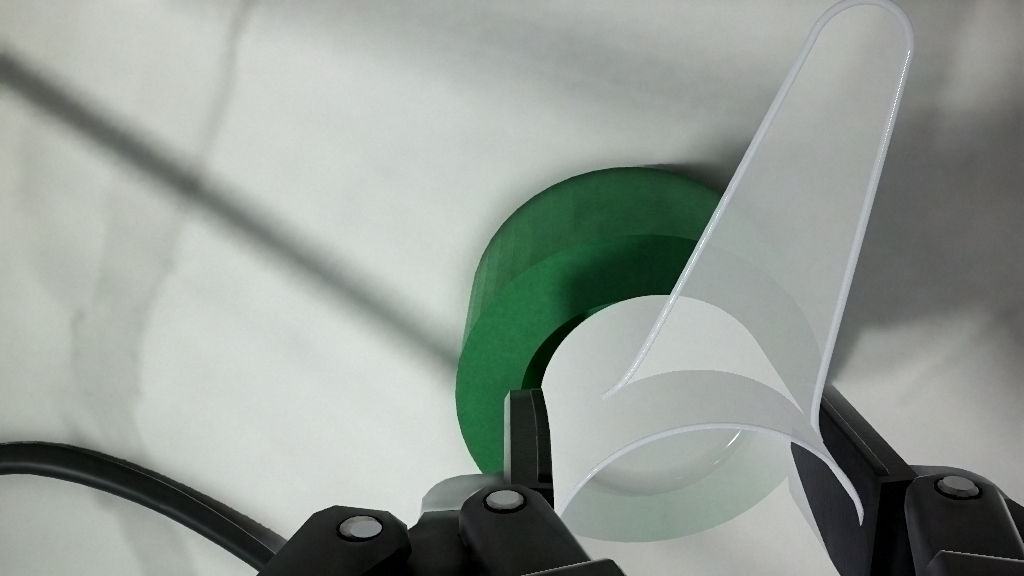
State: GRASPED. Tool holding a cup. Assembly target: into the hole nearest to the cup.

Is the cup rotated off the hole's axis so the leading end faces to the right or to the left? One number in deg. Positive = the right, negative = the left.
-4
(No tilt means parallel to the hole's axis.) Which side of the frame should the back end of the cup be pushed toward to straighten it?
Left
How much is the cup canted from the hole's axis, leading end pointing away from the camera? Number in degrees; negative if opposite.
1
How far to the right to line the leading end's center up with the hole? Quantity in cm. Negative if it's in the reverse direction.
-0.3
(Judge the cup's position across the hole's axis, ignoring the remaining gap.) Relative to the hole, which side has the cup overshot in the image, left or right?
Right
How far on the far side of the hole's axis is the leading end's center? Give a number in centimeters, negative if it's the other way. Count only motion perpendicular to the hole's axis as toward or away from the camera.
-0.4
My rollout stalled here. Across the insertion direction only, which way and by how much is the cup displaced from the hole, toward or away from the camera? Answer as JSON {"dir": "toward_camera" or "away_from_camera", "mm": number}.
{"dir": "toward_camera", "mm": 4}
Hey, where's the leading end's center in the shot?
(652, 391)
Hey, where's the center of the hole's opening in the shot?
(637, 403)
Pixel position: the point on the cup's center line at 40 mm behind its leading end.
(694, 525)
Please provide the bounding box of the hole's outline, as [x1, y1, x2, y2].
[520, 299, 756, 496]
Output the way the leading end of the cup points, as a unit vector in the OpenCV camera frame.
[-0.03, -0.42, 0.91]
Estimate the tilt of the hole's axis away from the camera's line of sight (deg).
34°
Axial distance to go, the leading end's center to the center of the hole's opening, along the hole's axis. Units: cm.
0.3 cm
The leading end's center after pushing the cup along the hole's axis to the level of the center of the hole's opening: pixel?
(650, 383)
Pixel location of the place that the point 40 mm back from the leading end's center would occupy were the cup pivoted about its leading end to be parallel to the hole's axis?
(675, 532)
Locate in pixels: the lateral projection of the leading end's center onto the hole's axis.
(638, 412)
